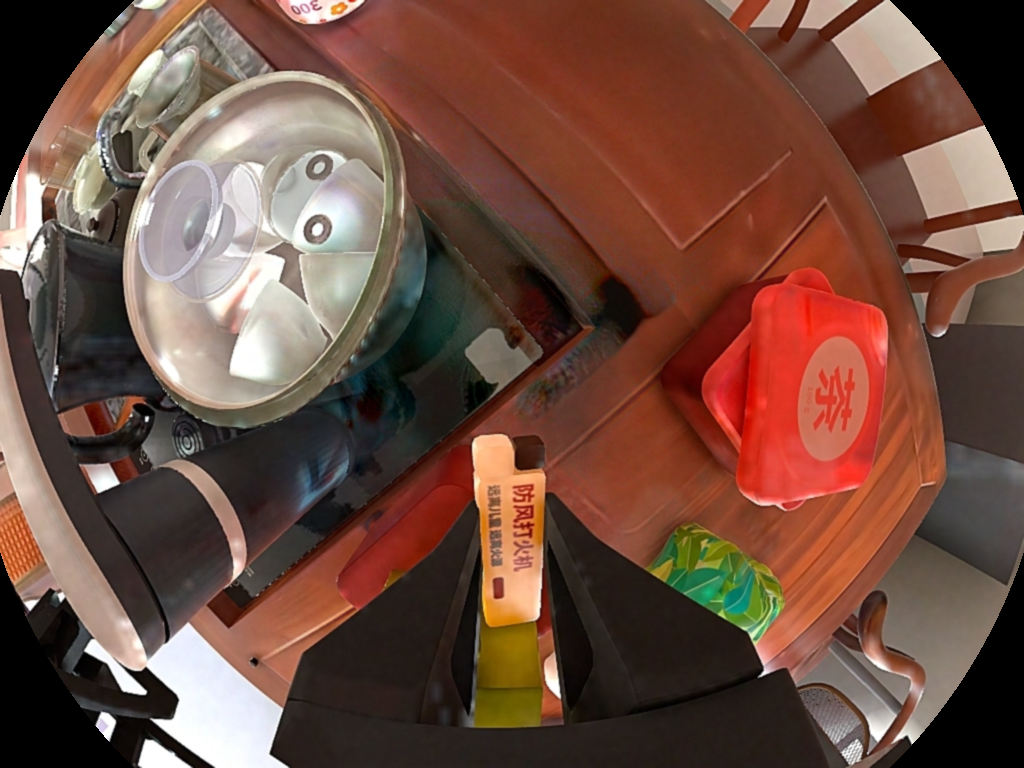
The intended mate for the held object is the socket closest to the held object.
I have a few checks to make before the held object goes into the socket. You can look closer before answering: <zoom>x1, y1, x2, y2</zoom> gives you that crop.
<zoom>330, 400, 660, 730</zoom>
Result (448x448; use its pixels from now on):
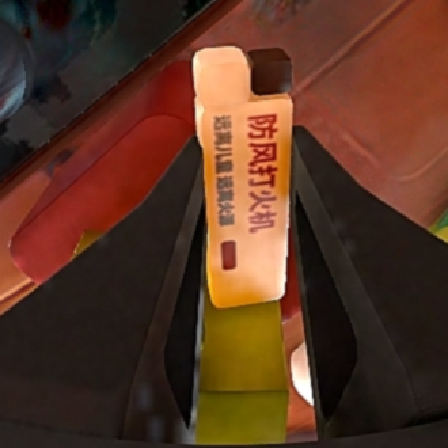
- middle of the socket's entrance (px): [160, 332]
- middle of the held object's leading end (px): [246, 293]
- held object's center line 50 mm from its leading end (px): [243, 146]
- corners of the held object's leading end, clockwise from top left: [209, 286], [275, 276], [284, 300], [214, 311]
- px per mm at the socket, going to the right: 4.0
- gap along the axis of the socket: 1.1 mm
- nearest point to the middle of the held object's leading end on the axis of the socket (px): [159, 329]
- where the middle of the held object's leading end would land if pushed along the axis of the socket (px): [246, 296]
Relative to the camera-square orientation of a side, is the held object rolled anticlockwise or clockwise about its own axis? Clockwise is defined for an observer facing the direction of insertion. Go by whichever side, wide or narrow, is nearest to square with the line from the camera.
anticlockwise
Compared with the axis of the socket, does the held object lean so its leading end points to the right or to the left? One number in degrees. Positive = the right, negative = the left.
1
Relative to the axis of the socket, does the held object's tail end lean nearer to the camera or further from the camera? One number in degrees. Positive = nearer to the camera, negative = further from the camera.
7
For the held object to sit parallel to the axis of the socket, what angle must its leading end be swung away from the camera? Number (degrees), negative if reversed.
-7
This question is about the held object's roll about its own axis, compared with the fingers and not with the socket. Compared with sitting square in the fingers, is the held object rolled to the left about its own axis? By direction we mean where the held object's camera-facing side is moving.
no
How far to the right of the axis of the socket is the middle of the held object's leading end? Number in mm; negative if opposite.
23.0
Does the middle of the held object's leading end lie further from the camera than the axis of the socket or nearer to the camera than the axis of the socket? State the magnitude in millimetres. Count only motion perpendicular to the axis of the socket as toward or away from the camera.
further, 12.9 mm
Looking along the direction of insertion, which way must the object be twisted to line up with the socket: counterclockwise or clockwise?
clockwise
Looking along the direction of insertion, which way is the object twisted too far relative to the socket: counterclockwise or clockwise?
counterclockwise
